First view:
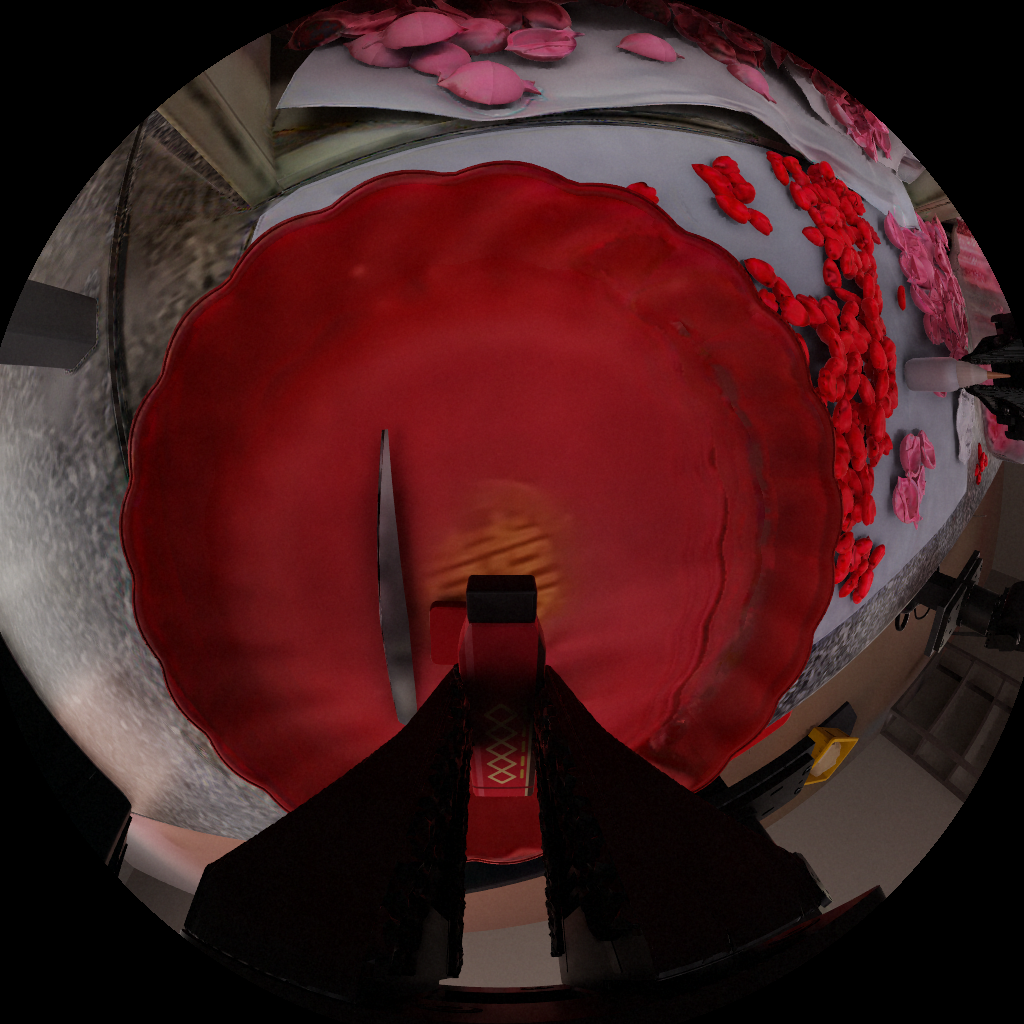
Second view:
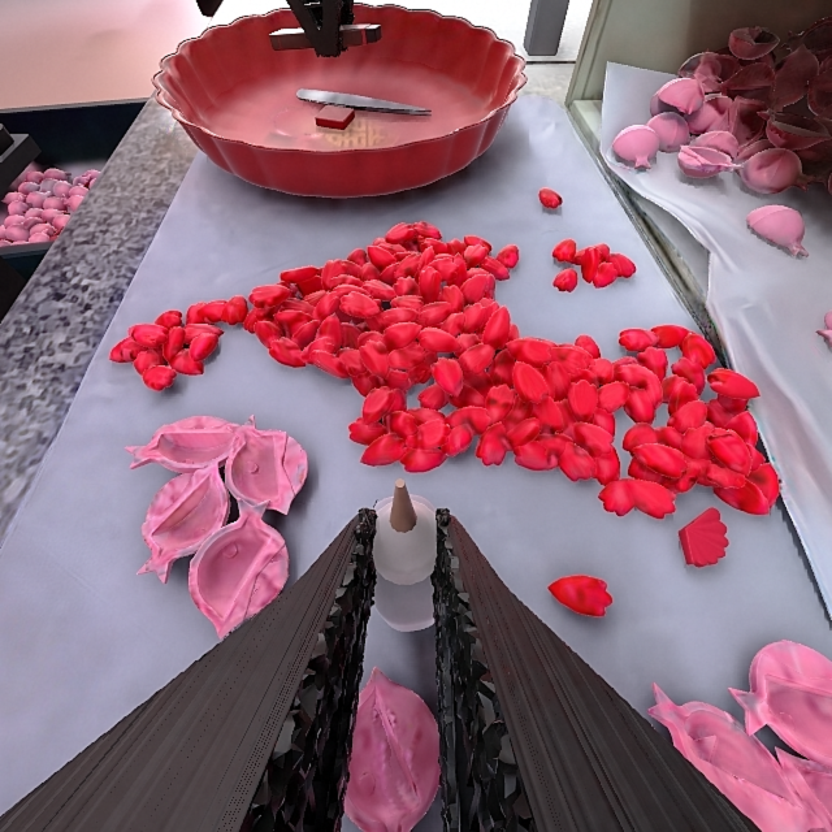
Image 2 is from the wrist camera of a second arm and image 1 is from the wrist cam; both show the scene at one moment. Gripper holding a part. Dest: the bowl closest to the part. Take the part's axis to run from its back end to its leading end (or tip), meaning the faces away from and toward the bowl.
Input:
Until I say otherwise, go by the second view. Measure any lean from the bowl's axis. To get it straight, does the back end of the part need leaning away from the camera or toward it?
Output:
Toward the camera

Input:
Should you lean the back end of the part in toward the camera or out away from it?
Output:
toward

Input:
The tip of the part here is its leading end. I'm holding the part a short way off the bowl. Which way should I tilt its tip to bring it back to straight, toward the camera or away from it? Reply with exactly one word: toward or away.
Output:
away

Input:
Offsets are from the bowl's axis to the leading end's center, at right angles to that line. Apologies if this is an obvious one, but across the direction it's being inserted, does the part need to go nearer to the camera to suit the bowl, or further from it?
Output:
nearer

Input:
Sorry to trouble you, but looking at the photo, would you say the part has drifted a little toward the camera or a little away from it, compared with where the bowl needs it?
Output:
away

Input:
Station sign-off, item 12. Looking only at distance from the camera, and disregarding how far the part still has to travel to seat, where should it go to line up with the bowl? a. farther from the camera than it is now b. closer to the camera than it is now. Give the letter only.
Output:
b

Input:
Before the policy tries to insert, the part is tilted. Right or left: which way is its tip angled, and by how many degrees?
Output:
Right, 3.8 degrees

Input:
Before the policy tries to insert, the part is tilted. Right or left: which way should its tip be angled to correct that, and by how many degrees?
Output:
Left, 3.8 degrees

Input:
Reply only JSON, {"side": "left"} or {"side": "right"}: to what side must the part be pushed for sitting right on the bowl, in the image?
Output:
{"side": "right"}

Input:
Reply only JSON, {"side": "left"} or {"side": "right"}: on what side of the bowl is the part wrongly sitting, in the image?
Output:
{"side": "left"}
